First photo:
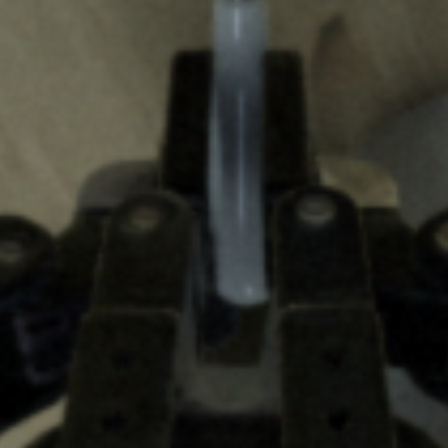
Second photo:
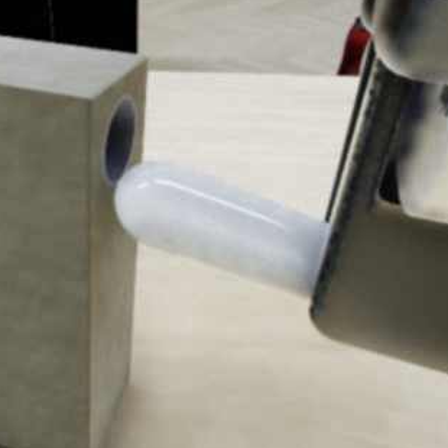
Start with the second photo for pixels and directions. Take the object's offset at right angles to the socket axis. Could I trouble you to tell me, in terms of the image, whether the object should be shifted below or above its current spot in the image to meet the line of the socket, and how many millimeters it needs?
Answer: Above, 7.1 mm

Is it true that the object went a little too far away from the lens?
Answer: No

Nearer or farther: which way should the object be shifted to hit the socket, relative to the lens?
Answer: Farther

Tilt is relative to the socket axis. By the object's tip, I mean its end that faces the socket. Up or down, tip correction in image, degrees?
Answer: Down 8.6°
